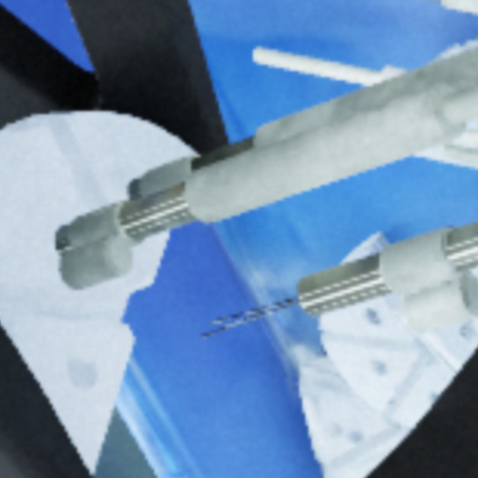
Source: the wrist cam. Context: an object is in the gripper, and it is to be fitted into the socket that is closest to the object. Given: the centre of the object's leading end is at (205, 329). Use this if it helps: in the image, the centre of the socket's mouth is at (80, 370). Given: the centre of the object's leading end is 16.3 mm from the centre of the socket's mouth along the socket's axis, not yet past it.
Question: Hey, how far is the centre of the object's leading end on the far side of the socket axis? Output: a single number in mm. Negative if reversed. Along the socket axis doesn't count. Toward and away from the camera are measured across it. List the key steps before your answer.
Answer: Leading end at (205, 329), socket at (80, 370)
Gap along the axis ≈ 16.3 mm
Pushed straight in, it lands at (66, 370)
Its miss has a component of 12.7 px to the near side
Scale that way ≈ 8.02 px/mm
Offset = 12.7 / 8.02 = 1.6 mm
Answer: -1.6

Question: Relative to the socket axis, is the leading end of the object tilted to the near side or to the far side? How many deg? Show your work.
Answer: Leading end at (205, 329)
20 mm back along its center line: (405, 268)
If it were straight, that would be at (397, 273)
The difference has a component of 9.4 px to the far side
At about 7.11 px/mm, that's 9.4 / 7.11 = 1.3 mm
Its rear end leans asin(1.3 / 20) = 4° that way, so its leading end points to the near side
Answer: 4° to the near side
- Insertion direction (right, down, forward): [-0.81, 0.24, 0.53]
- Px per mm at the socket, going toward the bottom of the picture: 11.3
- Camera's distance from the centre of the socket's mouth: 17.4 cm
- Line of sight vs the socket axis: 46°
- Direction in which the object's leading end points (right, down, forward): [-0.84, 0.26, 0.47]
